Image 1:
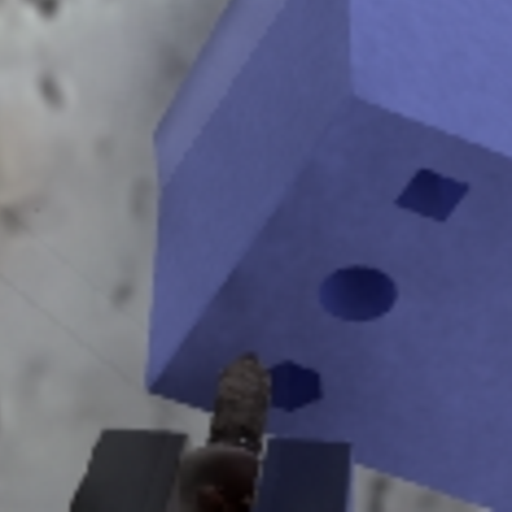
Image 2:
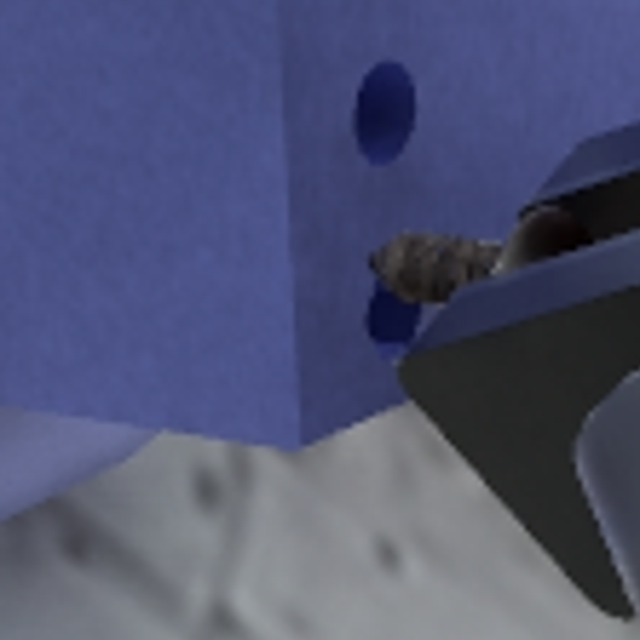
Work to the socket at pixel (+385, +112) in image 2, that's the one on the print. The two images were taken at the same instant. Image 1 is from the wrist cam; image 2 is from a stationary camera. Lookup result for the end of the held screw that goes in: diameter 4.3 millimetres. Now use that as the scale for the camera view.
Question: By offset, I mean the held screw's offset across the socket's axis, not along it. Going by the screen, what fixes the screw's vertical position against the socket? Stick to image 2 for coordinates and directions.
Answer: Bring it higher

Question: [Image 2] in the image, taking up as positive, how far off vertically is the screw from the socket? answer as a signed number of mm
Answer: -9.0 mm

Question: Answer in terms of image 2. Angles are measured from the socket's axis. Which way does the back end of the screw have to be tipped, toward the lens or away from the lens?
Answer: Away from the lens

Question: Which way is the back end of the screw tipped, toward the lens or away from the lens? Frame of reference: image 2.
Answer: Toward the lens

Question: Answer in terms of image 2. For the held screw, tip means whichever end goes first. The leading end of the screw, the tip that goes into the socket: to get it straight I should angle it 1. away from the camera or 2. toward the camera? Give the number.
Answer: 2

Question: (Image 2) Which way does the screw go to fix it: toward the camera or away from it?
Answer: Away from the camera, 3.5 mm.
